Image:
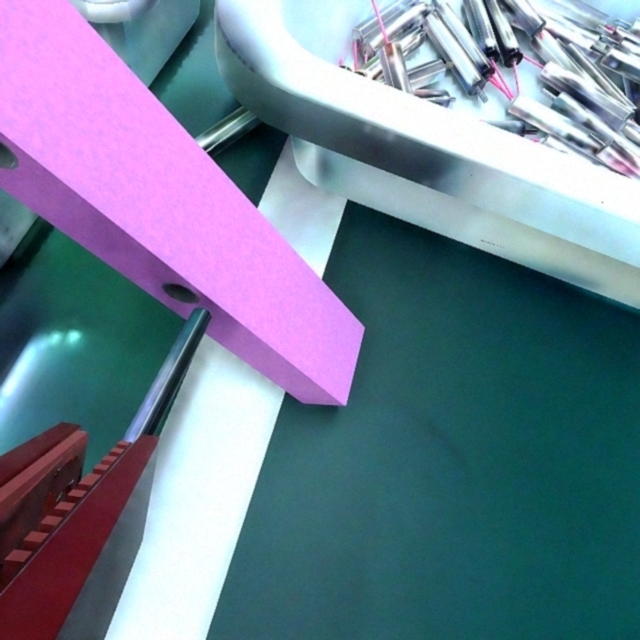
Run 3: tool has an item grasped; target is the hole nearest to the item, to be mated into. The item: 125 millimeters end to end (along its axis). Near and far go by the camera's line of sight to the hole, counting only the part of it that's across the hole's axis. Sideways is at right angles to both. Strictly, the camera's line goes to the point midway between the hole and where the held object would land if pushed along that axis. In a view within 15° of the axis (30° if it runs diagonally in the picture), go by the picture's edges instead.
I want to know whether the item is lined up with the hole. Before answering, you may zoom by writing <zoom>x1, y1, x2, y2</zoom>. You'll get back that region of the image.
<zoom>100, 240, 270, 410</zoom>
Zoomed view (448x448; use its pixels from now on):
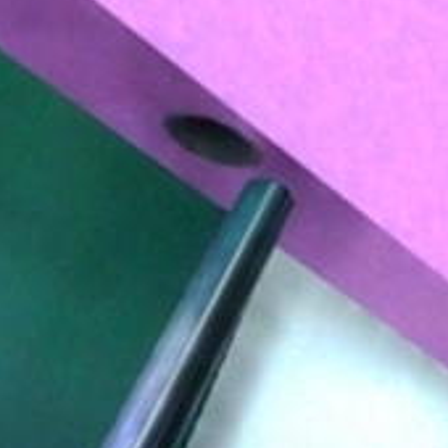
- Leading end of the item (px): (273, 188)
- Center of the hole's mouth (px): (213, 141)
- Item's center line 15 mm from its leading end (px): (214, 303)
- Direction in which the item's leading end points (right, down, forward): [0.22, -0.74, 0.63]
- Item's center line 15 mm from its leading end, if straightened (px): (218, 320)
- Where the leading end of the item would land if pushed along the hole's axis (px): (284, 162)

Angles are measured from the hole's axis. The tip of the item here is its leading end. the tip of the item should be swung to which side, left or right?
left

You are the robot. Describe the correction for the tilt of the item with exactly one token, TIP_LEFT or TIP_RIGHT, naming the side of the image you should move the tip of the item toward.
TIP_LEFT

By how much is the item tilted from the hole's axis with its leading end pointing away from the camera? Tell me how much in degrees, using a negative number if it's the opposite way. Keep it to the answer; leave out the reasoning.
12.5

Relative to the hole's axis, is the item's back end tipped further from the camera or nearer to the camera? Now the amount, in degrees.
12.5 deg nearer

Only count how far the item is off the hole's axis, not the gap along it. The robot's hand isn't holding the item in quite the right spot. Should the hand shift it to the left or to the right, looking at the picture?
It should shift it to the left.
